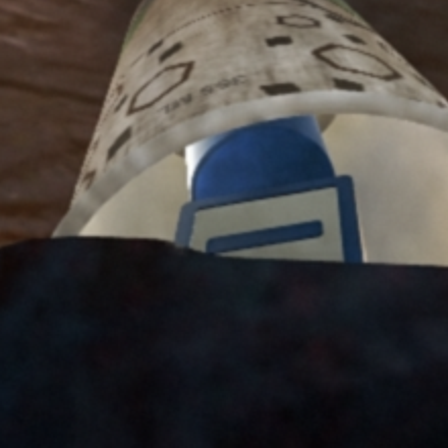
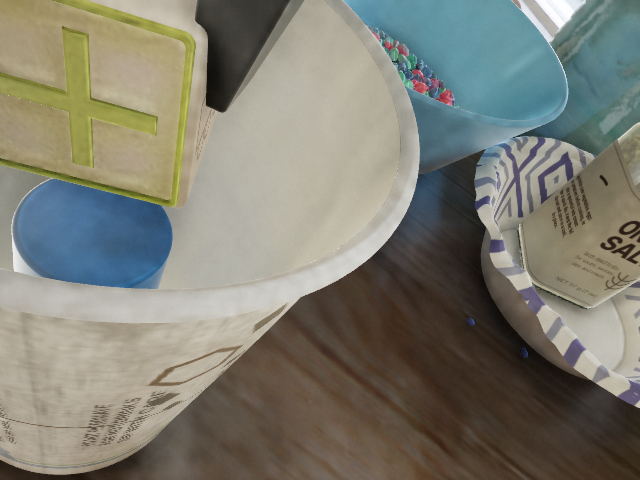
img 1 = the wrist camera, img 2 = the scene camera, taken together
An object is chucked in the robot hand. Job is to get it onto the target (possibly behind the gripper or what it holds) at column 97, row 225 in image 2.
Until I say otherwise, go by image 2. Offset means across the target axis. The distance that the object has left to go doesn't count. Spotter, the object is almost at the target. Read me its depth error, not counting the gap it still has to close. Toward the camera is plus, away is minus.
-1.7 mm
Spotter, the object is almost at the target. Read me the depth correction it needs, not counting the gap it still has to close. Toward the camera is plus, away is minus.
+1.7 mm
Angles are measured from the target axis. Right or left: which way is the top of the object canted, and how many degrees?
Left, 5.6 degrees
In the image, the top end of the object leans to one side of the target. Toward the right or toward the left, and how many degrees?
Toward the left, 5.6°
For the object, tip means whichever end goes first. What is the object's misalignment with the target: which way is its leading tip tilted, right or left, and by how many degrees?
Right, 5.6 degrees
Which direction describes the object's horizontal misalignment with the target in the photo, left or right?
Right
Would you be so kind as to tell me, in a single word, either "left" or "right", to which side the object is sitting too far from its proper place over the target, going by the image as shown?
right
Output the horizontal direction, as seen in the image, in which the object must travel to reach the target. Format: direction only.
left
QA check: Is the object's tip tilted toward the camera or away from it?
The tip is tilted 1.7° toward the camera.
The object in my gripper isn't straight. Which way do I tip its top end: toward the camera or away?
Toward the camera.
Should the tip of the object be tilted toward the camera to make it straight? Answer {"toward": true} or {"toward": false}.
{"toward": false}
